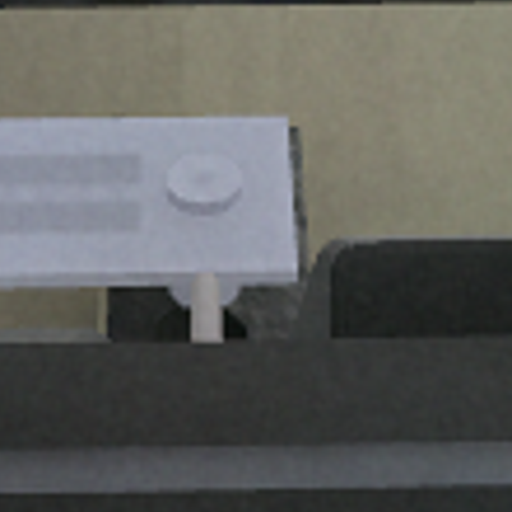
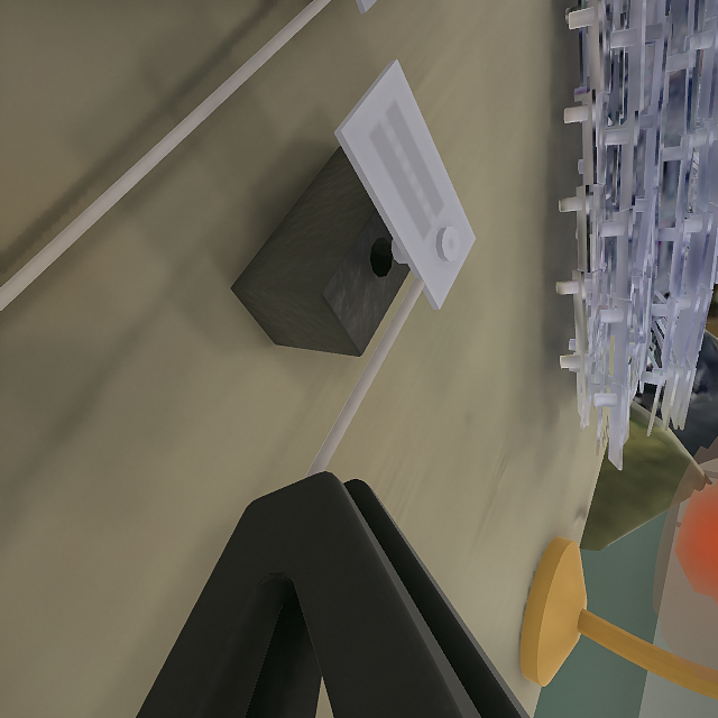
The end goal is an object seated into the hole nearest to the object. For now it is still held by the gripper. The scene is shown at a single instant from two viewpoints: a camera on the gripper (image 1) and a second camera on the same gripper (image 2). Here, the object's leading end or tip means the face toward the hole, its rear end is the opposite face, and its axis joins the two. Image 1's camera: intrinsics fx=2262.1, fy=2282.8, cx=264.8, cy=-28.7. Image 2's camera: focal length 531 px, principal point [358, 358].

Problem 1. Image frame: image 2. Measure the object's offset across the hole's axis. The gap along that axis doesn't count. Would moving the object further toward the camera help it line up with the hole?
Yes

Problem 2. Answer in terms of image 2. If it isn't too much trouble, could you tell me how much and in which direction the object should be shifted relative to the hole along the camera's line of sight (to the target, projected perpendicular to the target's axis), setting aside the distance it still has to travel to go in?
2.1 mm toward the camera

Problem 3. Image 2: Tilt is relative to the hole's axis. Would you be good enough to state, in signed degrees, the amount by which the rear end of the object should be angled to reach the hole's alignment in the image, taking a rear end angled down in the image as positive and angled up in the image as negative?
+4°

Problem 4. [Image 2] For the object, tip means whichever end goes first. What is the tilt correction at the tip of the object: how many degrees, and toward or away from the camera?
3° toward the camera

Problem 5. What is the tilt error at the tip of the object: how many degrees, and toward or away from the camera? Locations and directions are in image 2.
3° away from the camera

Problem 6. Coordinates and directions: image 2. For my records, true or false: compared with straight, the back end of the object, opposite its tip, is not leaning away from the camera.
True

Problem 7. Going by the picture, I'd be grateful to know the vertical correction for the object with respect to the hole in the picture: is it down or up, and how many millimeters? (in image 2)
Down, 1.8 mm

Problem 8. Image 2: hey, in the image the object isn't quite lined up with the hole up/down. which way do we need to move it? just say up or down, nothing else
down
